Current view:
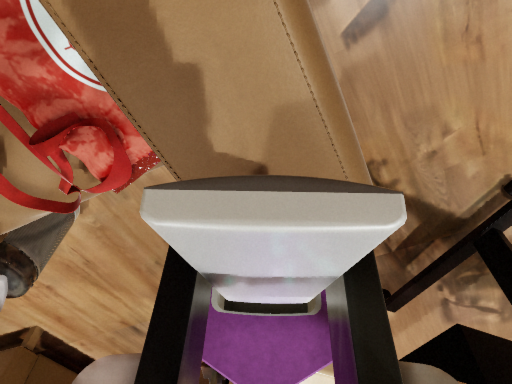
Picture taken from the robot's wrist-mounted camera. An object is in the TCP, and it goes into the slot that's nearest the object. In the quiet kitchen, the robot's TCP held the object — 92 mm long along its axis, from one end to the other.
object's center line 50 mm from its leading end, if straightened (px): (269, 256)
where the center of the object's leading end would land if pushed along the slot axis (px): (267, 295)
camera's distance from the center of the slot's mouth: 13.6 cm
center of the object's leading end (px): (267, 292)

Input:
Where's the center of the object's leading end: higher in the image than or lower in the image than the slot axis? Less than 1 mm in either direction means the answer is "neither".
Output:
neither

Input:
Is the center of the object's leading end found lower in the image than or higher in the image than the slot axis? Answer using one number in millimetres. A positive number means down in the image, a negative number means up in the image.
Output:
-0.4
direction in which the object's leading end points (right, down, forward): [0.03, 0.39, 0.92]

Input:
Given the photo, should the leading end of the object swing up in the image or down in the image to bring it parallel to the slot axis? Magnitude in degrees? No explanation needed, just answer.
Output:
down, 3°

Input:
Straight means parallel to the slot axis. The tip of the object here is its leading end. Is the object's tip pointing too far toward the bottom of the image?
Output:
No

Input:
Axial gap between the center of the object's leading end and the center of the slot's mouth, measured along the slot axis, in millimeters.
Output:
Can't tell exactly when looking along the axis: probably 0 to 13 mm. A side view would settle it.
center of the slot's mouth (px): (266, 296)
